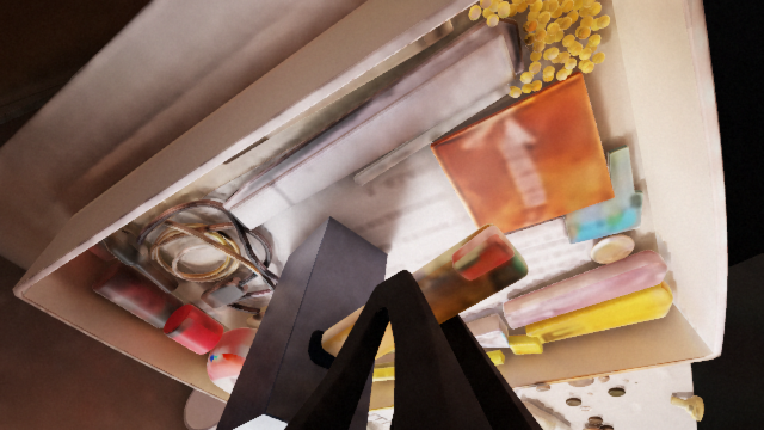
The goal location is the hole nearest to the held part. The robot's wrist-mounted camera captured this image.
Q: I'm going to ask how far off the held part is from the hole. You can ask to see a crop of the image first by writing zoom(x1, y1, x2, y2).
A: zoom(200, 120, 510, 430)
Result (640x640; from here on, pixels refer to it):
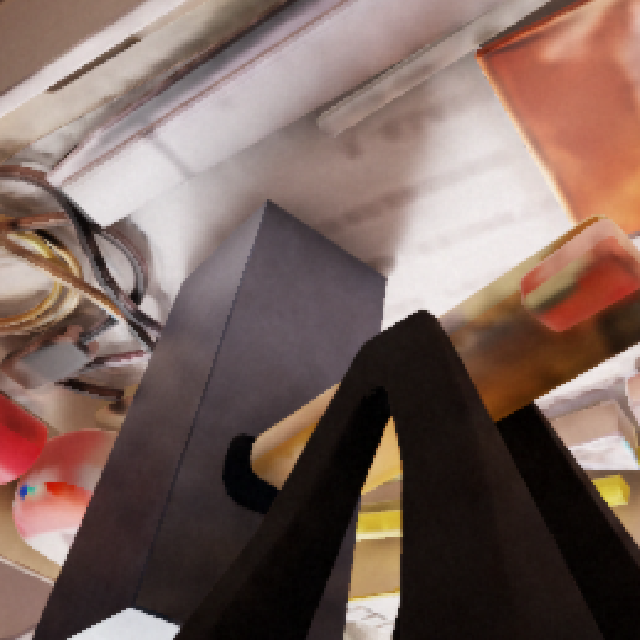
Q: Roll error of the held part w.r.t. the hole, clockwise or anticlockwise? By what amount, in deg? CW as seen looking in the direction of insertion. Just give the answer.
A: clockwise, 1.7 degrees
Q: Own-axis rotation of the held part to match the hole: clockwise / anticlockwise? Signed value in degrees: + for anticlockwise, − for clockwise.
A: 1.7
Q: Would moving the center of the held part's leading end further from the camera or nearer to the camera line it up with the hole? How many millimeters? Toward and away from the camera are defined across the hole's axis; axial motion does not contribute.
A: further, 4.8 mm
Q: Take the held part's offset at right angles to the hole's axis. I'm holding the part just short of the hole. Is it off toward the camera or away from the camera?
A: It's off toward the camera.
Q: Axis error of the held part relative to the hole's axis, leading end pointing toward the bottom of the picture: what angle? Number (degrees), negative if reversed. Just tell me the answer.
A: 1.4
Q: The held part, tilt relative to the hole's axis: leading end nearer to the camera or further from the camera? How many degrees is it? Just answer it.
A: nearer, 7.7 degrees
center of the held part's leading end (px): (286, 481)
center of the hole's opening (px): (279, 485)
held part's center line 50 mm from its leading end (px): (494, 354)
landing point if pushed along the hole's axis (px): (261, 495)
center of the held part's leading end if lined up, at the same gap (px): (304, 471)
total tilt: 7.8 degrees
